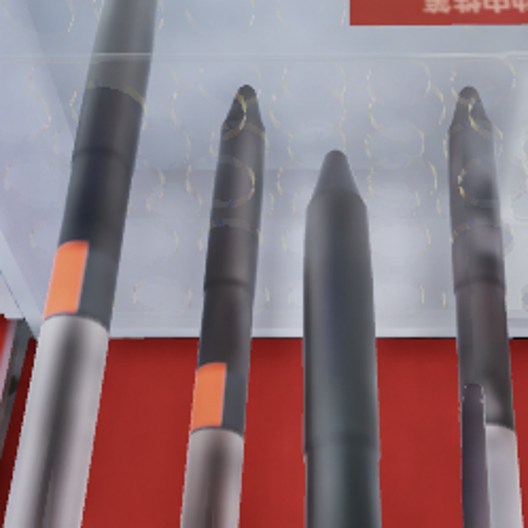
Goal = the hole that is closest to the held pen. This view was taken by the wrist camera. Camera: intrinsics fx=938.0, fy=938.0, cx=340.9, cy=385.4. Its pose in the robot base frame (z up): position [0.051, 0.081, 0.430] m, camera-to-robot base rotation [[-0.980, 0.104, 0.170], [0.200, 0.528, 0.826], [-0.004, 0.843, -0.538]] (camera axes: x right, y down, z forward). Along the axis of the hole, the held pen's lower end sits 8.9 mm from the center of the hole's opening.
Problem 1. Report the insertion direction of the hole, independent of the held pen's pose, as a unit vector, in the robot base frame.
[0.00, 0.00, -1.00]

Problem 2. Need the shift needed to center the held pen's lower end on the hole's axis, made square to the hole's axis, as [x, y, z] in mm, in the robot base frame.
[4.6, -1.9, 0.0]

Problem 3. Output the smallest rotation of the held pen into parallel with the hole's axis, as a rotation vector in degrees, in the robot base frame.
[0, 1, 0]

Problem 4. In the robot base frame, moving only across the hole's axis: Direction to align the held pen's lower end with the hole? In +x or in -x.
+x

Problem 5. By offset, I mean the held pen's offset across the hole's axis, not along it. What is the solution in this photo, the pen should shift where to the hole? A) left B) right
A

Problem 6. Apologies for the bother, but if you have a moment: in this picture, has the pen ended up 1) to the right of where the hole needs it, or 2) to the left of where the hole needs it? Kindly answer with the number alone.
1

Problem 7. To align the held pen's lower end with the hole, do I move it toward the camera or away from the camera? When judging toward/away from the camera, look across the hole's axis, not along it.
toward
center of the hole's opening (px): (307, 113)
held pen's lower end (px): (335, 154)
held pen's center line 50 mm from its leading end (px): (340, 406)
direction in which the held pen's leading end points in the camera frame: [-0.02, -0.84, 0.54]
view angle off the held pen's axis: 43°
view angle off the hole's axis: 41°
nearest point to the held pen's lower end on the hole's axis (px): (306, 150)
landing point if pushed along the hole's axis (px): (335, 118)
